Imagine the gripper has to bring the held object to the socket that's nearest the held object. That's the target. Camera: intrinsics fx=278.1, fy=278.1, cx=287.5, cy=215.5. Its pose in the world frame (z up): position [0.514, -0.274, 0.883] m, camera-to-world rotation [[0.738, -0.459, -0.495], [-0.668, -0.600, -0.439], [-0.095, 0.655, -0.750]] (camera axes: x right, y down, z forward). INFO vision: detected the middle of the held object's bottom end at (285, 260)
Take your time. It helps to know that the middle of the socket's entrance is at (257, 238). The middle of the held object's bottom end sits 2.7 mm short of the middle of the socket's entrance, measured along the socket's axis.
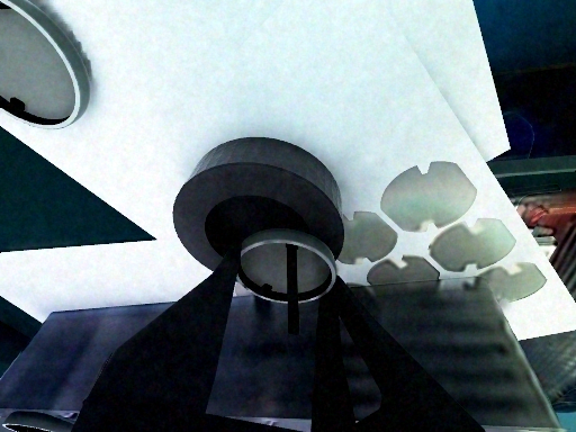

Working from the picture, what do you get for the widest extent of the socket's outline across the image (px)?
108
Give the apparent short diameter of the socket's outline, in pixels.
74
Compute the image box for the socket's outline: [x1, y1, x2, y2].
[204, 195, 310, 271]
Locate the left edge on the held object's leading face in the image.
(239, 252)
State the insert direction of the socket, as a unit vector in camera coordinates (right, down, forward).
[0.10, -0.65, 0.75]
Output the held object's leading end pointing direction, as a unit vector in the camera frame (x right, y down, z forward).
[0.10, -0.66, 0.74]
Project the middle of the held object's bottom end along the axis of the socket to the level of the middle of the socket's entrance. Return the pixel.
(286, 256)
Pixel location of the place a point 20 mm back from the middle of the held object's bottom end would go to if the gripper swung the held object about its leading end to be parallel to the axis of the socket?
(281, 296)
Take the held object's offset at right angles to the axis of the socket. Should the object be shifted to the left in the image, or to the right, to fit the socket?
It should be shifted to the left.
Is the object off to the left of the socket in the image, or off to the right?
It's off to the right.
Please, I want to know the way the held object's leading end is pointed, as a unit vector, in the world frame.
[0.01, 0.01, -1.00]
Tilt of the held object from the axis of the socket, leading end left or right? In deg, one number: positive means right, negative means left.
0
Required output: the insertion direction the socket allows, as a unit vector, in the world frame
[0.00, 0.00, -1.00]
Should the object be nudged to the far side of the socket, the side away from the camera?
No
